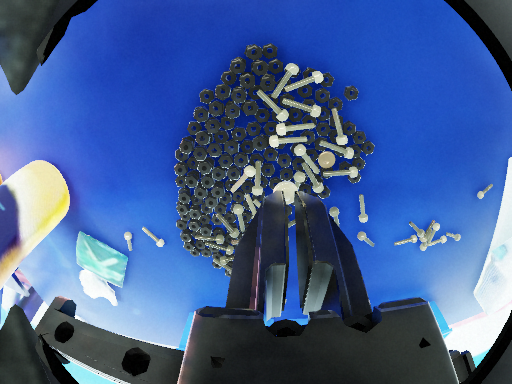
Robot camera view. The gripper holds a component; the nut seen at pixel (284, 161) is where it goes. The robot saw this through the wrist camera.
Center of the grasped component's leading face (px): (285, 192)
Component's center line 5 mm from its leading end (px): (286, 197)
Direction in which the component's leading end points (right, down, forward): [0.05, -0.46, 0.89]
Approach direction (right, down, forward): [0.04, -0.47, 0.88]
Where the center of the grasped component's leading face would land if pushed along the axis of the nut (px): (282, 170)
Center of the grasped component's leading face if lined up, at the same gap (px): (288, 181)
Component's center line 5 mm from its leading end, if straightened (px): (286, 197)
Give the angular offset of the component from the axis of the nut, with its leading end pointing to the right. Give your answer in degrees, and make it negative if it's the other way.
0
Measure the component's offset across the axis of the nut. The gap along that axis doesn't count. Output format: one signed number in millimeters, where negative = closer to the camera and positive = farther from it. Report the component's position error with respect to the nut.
5.0
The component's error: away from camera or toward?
Away from the camera.
